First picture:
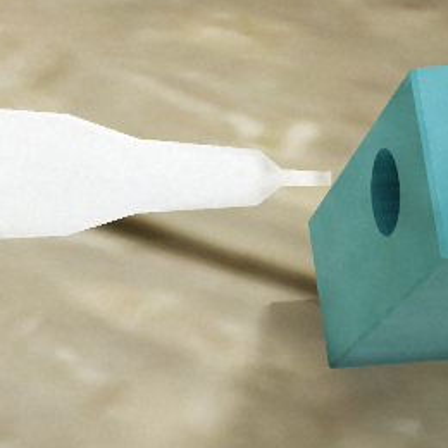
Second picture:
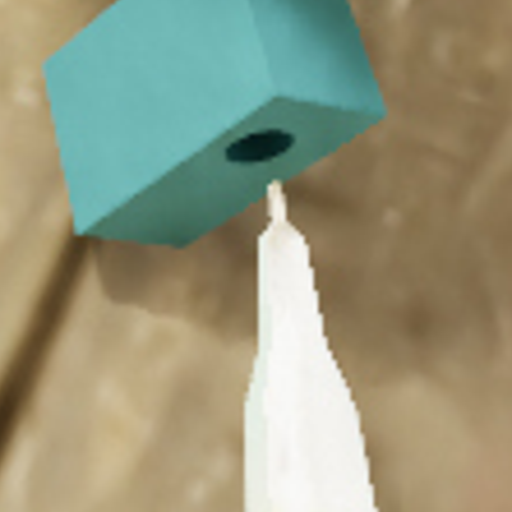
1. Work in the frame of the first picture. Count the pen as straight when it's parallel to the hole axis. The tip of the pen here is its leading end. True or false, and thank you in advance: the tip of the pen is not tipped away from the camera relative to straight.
True
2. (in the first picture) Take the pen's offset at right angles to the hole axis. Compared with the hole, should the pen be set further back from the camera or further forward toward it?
Further back
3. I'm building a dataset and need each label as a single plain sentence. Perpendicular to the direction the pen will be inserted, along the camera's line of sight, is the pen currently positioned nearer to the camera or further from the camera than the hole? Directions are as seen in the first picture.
It is positioned nearer to the camera.
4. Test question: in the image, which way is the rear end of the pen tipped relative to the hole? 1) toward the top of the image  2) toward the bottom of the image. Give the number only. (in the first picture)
1
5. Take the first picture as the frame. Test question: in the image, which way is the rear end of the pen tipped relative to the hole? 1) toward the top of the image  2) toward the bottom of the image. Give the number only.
1
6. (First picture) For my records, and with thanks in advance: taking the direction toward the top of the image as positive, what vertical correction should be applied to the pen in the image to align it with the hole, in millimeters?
-1.9 mm
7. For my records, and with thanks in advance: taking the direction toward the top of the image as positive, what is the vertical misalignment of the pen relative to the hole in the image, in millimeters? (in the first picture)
+1.9 mm
